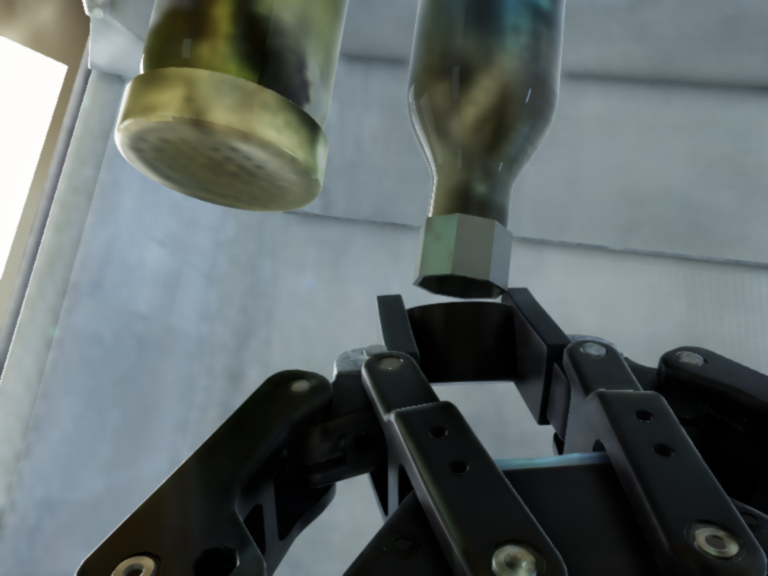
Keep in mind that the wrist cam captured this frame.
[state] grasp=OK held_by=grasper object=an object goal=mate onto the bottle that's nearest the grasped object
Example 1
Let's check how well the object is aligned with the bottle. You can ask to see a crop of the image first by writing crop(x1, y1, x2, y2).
crop(410, 240, 570, 400)
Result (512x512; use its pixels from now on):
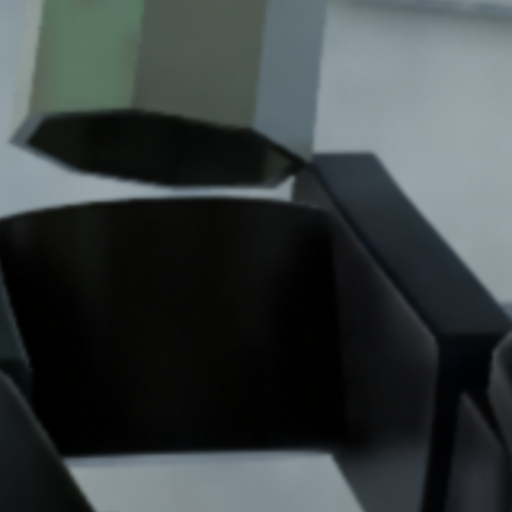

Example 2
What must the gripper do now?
Swing the object's back end 9° to the left and 4° toward the viewer, pivoting on its leading end. Move the object 3.5 mm toward the viewer. Then push it straight on.

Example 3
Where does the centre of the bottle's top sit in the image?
(155, 154)

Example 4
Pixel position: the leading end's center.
(149, 223)

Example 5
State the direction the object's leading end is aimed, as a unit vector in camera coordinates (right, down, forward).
[-0.04, -0.98, 0.18]

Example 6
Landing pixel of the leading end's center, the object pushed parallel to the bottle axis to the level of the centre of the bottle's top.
(155, 164)
